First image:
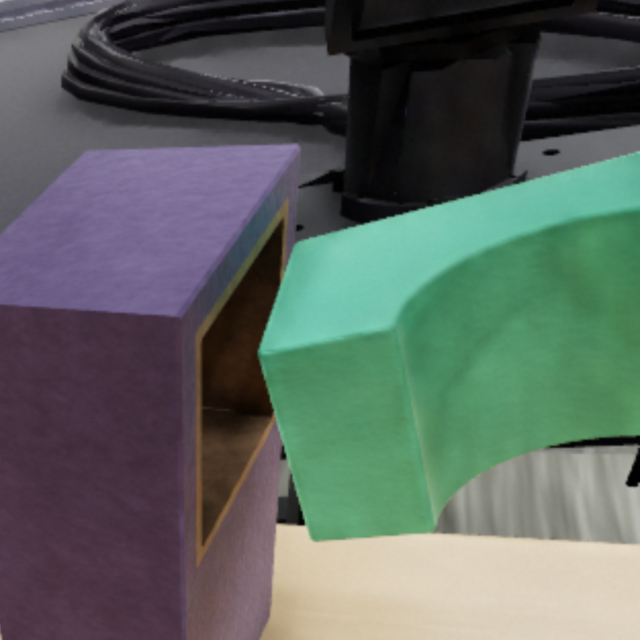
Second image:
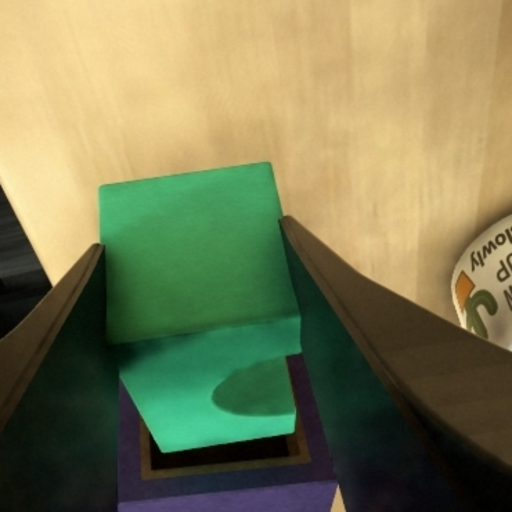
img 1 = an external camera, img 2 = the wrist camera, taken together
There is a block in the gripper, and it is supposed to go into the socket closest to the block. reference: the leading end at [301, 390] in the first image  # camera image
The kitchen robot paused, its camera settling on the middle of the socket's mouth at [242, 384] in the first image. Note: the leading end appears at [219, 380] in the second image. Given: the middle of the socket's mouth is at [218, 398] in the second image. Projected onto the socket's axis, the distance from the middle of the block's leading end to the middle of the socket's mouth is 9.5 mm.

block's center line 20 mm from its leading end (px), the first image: [442, 366]
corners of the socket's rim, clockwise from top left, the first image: [284, 215], [272, 417], [201, 549], [201, 340]
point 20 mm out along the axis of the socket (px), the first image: [371, 397]
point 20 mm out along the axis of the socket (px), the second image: [219, 356]
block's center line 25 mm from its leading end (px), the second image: [213, 346]
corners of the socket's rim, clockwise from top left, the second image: [145, 349], [274, 339], [300, 455], [150, 470]
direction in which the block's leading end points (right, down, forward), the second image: [0.06, 0.56, 0.82]
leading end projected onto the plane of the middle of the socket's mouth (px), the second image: [219, 399]
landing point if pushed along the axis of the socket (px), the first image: [241, 384]
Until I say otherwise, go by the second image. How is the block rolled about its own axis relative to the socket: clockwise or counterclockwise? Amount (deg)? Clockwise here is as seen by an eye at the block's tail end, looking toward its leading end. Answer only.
0°
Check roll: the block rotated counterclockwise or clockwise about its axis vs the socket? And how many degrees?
0°
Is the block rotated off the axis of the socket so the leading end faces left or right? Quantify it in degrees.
5° right
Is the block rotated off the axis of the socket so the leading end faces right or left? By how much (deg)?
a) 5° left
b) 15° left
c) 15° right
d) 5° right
d
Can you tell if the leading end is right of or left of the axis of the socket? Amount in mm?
0.3 mm right
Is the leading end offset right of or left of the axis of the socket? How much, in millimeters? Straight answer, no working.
0.3 mm right
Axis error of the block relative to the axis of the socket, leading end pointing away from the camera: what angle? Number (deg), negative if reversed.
16
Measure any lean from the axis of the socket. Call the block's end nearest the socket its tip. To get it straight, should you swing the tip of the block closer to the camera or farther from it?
closer
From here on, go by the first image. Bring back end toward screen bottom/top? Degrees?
Toward screen bottom, 17°
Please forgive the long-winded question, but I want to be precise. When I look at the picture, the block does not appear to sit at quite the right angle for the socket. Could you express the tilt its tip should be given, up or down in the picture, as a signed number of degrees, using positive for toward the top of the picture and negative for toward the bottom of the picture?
+17°
